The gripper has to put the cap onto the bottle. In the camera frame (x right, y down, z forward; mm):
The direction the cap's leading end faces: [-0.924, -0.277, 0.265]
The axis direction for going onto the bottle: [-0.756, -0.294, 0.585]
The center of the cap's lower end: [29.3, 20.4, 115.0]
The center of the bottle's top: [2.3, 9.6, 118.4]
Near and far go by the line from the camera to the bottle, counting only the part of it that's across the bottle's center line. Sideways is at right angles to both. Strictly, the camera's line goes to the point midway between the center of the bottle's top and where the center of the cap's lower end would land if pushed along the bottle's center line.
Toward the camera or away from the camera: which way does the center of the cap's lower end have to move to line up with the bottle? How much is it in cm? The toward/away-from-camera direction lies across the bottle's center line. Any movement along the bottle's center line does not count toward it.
1.42 cm toward

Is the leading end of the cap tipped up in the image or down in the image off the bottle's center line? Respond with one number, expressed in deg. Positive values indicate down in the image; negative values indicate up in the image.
6

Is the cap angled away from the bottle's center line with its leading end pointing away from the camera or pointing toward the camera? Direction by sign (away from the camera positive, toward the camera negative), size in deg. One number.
-20
